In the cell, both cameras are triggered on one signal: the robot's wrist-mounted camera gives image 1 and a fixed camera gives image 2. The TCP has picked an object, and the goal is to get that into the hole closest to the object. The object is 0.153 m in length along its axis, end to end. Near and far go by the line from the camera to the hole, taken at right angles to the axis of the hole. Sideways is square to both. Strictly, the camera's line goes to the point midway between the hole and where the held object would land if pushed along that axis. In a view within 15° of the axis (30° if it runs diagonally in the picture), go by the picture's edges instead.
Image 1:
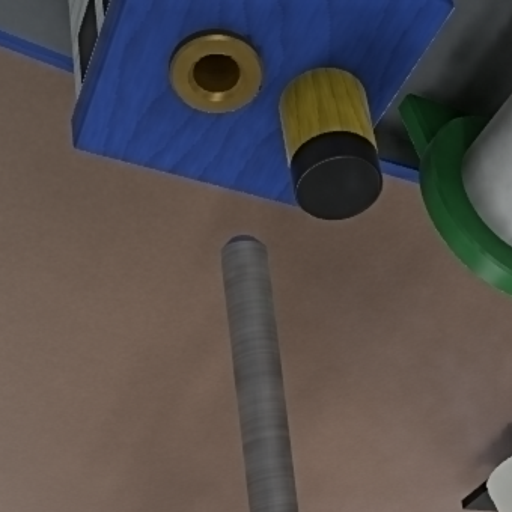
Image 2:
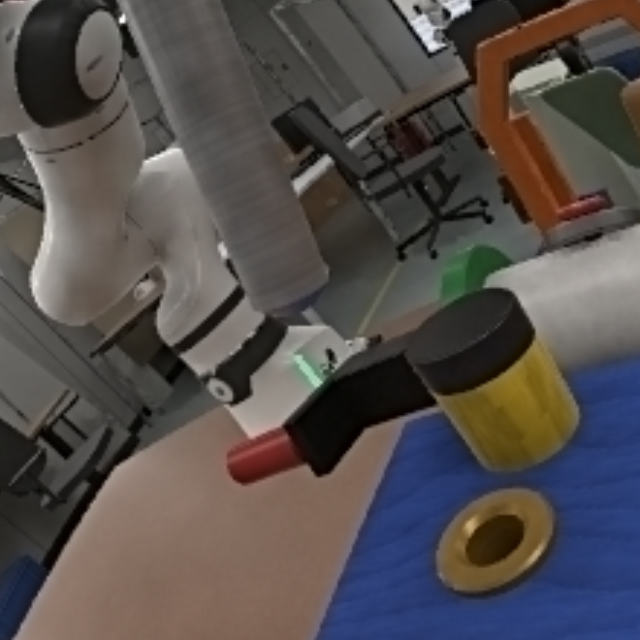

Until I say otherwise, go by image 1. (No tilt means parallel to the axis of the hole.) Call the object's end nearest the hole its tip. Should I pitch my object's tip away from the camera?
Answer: Yes.

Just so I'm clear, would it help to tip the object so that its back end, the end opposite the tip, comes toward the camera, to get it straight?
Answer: Yes

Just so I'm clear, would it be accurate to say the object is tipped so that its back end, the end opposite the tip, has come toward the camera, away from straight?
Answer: No

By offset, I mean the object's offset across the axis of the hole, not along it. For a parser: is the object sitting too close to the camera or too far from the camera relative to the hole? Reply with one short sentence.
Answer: It is too close to the camera.

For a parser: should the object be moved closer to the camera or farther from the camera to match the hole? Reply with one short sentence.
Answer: It should be moved farther from the camera.

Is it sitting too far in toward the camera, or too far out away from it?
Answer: Too far in toward the camera
